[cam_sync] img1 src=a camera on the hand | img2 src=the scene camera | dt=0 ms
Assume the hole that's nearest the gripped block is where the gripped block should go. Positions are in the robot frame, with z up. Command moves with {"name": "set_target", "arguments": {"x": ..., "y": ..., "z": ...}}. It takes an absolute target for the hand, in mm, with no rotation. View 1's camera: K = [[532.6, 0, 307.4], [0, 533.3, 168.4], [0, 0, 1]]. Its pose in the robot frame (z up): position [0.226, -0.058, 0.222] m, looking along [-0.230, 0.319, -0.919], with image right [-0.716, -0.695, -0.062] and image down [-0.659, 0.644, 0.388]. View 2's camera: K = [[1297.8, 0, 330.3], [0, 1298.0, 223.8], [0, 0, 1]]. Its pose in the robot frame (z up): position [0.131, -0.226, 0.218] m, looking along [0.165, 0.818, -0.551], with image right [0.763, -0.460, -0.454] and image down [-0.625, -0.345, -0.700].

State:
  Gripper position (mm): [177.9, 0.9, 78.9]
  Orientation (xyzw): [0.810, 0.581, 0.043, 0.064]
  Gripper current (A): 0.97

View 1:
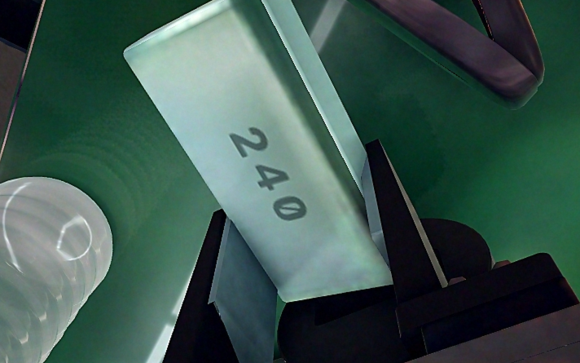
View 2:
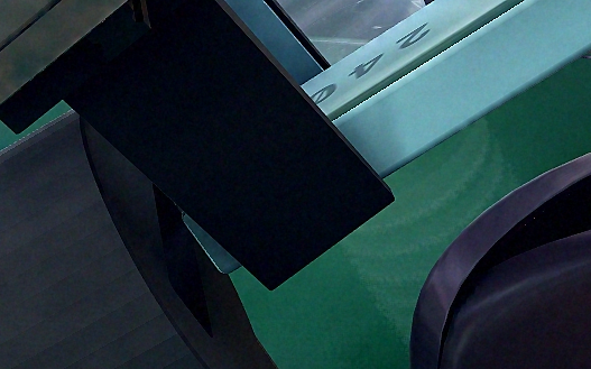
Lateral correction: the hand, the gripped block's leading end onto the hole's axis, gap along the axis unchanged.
{"name": "set_target", "arguments": {"x": 175.9, "y": -5.0, "z": 77.5}}
